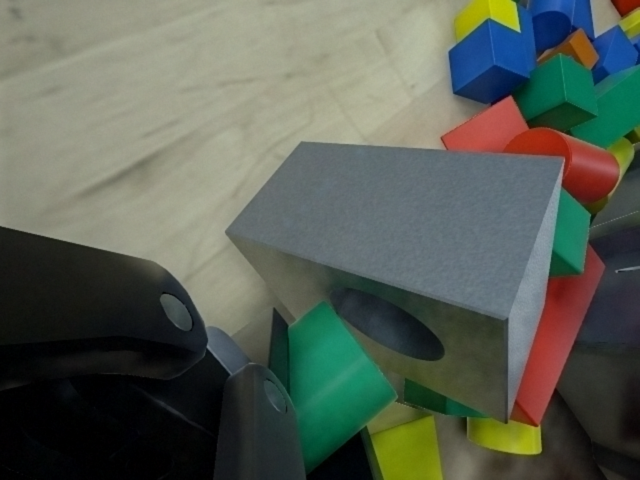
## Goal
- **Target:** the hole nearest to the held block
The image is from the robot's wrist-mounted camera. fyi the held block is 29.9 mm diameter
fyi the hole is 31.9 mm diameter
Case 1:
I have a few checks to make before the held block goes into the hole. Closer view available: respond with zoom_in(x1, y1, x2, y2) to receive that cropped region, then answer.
zoom_in(260, 240, 490, 470)
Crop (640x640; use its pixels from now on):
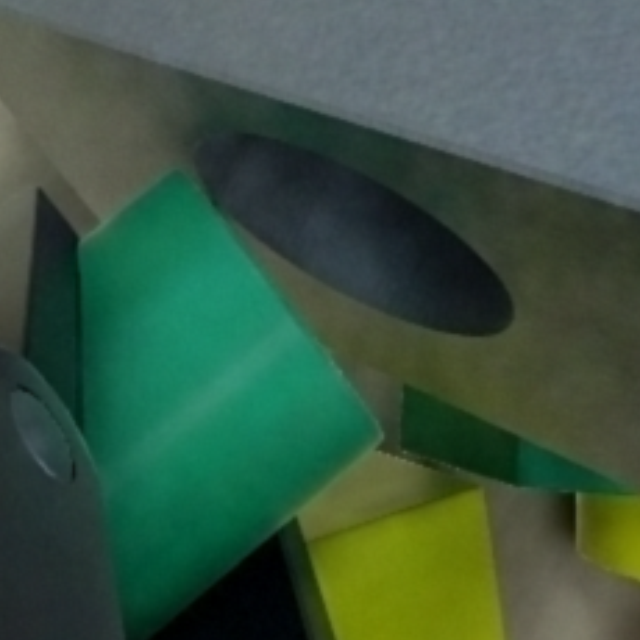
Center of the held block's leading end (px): (277, 295)
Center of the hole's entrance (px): (342, 237)
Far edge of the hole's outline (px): (317, 280)
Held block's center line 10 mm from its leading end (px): (191, 364)
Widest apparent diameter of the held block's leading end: 342 px
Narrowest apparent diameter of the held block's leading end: 10 px
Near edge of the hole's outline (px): (376, 180)
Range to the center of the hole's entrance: 9.7 cm
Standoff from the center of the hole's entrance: 7 mm
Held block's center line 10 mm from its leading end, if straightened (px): (223, 394)
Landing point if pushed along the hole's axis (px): (311, 231)

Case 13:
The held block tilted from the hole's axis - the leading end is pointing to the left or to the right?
Right

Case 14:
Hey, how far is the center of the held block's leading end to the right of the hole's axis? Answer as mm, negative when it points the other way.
-3

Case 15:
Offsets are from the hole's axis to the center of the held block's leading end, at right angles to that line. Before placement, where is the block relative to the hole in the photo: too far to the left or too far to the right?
It's too far to the left.

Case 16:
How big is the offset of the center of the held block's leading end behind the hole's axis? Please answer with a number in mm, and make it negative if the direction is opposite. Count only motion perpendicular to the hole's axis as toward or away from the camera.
3

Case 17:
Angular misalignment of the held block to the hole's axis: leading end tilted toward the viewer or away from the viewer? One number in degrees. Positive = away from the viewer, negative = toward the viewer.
-13

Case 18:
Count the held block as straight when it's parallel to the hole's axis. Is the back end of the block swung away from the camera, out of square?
Yes
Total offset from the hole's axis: 4 mm
